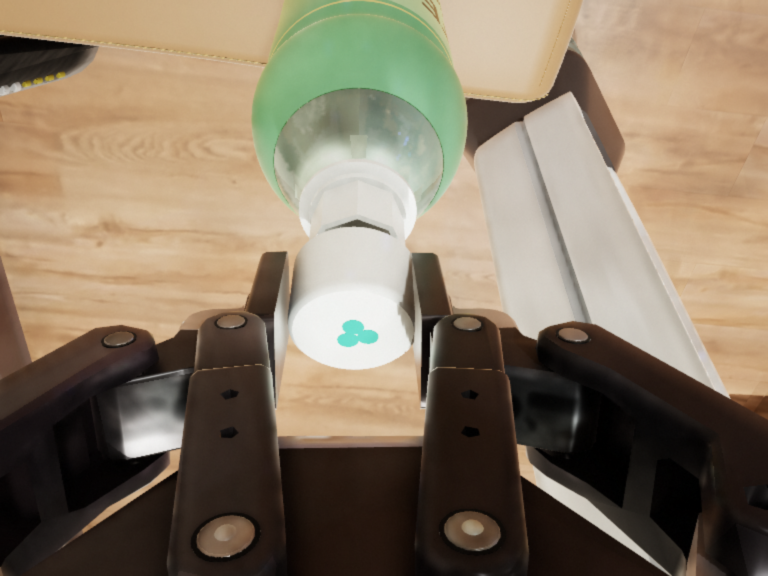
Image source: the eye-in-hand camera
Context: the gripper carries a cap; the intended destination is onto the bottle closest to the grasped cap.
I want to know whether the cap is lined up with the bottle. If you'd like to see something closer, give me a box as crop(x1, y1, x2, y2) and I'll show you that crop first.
crop(290, 170, 470, 350)
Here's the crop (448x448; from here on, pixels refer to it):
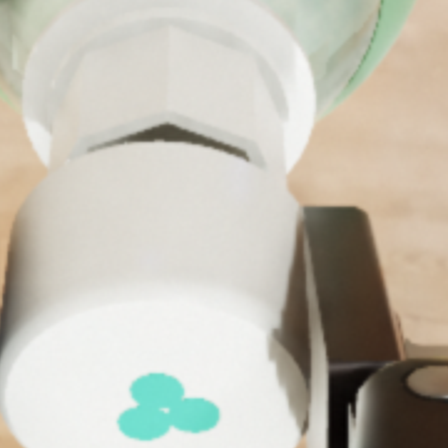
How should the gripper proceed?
Swing the cap's tail end 5.6° towards the camera, pivoting on its leading end. Then push it straight on.
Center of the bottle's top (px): (167, 211)
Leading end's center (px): (162, 256)
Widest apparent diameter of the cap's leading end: 306 px
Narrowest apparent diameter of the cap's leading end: 215 px
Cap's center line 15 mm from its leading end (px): (158, 371)
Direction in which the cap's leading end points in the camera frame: [0.00, -0.72, 0.69]
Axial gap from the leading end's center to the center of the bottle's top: 7 mm
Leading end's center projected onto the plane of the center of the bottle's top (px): (164, 211)
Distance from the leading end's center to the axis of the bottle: 0 mm
